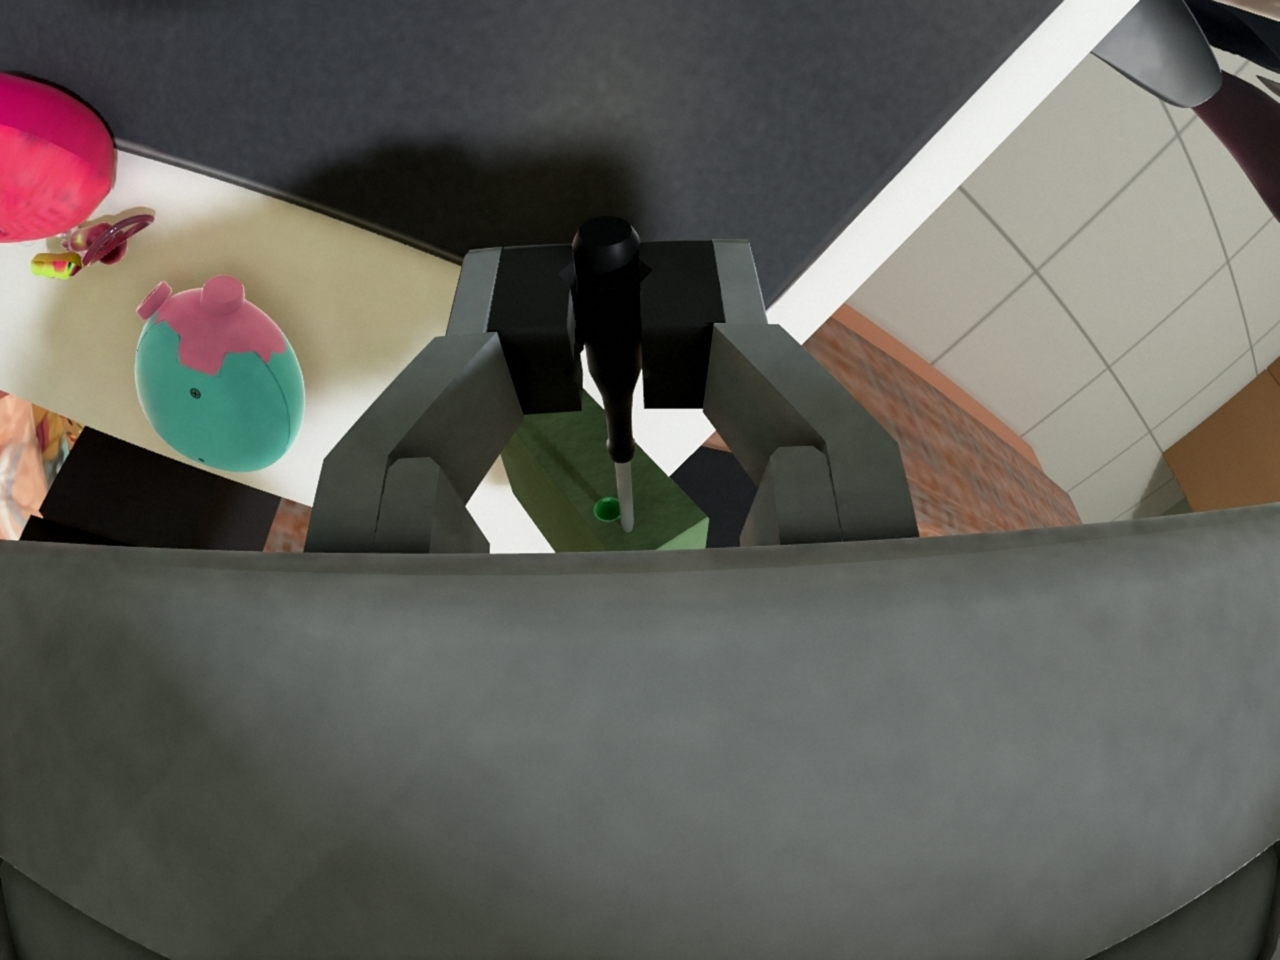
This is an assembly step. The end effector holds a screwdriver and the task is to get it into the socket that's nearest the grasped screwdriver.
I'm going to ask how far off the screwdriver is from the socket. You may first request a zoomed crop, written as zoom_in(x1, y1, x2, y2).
zoom_in(500, 420, 680, 600)
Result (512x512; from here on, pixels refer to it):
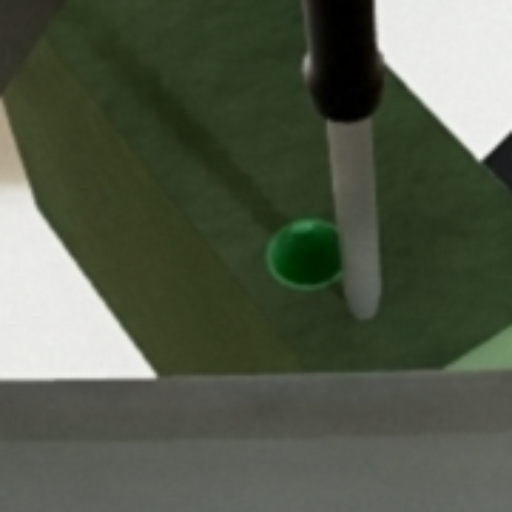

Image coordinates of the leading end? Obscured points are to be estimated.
(364, 315)

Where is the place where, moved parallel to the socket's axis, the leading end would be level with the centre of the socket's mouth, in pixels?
(364, 315)

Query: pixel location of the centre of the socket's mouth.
(308, 253)

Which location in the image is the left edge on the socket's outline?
(270, 257)

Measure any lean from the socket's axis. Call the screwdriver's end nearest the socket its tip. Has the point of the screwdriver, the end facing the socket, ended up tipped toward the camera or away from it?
Away from it

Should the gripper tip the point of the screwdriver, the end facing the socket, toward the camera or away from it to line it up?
Toward the camera

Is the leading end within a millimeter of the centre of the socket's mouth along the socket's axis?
yes

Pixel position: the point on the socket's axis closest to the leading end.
(308, 253)

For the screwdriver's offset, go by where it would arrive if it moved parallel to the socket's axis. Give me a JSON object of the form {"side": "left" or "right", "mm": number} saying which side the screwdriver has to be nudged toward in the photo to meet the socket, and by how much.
{"side": "left", "mm": 4.4}

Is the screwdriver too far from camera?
No

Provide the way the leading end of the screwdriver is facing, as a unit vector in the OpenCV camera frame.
[0.02, 0.50, 0.86]

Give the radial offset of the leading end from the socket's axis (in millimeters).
8.4 mm
